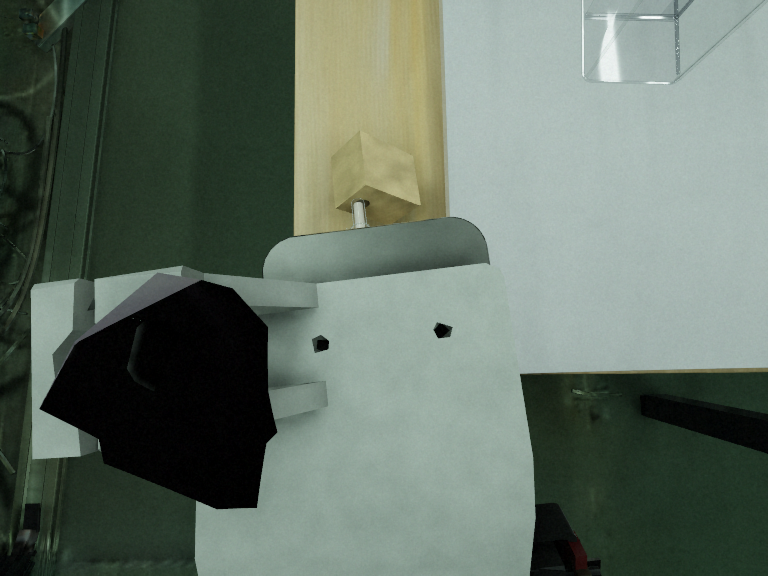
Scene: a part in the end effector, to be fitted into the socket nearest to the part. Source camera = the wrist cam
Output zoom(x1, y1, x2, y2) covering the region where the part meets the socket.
zoom(290, 150, 390, 250)
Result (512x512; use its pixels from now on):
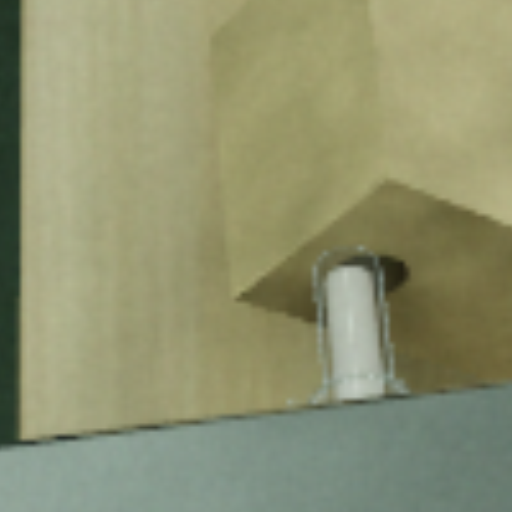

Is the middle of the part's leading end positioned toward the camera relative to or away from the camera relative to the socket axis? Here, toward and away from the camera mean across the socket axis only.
Toward

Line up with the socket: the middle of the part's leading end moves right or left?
Right

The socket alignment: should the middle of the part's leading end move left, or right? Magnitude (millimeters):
Right, 2.1 mm

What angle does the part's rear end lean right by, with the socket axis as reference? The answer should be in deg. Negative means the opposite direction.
0.1
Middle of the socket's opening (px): (368, 275)
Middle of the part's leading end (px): (346, 262)
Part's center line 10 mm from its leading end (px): (355, 345)
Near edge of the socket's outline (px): (366, 254)

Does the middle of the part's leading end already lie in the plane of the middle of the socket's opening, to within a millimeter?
Yes
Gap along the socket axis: 0.3 mm
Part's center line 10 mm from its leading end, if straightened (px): (355, 349)
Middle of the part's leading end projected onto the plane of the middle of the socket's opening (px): (346, 259)
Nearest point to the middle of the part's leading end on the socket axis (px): (369, 278)
